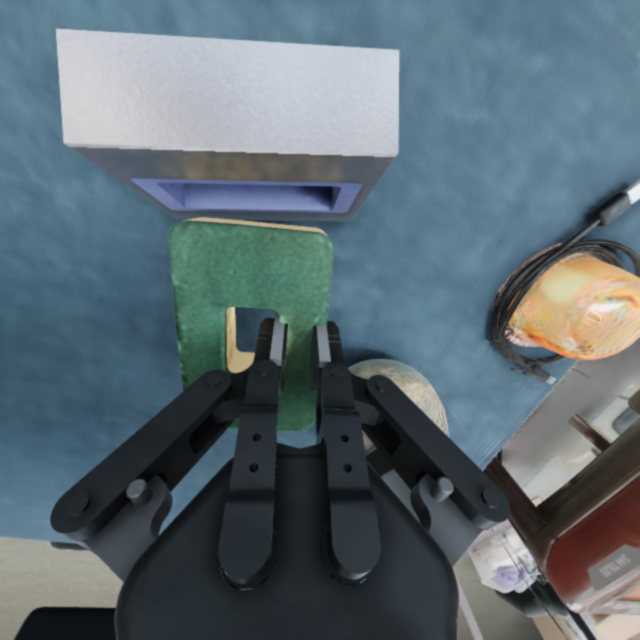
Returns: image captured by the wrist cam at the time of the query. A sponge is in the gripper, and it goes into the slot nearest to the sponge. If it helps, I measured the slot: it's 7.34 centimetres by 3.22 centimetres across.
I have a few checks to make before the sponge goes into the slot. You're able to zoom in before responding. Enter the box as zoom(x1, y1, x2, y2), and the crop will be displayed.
zoom(40, 90, 420, 470)
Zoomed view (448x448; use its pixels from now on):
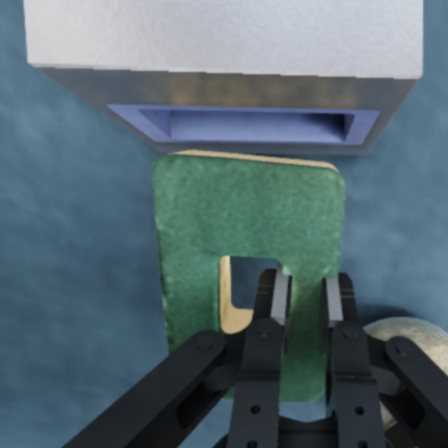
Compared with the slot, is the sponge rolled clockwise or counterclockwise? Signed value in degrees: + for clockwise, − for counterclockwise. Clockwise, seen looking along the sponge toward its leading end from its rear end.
1
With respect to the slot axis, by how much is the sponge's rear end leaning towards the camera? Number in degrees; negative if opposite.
-18
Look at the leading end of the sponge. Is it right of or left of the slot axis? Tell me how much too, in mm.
0 mm
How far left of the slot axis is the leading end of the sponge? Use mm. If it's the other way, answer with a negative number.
0
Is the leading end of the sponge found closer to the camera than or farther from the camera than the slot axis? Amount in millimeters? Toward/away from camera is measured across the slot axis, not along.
Farther, 3 mm
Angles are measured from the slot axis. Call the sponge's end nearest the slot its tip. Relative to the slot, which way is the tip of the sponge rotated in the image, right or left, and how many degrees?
Right, 2 degrees
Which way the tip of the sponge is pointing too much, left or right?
It points too much to the right.
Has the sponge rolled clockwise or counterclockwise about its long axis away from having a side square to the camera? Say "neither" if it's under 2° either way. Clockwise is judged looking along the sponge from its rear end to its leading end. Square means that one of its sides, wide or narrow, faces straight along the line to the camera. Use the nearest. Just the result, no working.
Counterclockwise
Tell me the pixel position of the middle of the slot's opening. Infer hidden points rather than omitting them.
(255, 128)
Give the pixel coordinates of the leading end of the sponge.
(256, 158)
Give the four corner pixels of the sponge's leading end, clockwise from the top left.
(156, 151), (183, 148), (334, 162), (341, 169)
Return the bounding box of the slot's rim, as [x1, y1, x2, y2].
[135, 108, 356, 142]
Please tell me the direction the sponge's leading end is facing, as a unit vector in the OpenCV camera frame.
[0.10, -0.93, -0.37]
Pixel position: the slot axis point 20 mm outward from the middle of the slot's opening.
(256, 180)
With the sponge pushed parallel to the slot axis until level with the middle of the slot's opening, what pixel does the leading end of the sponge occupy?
(256, 131)
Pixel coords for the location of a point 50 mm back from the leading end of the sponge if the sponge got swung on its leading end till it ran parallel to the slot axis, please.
(259, 283)
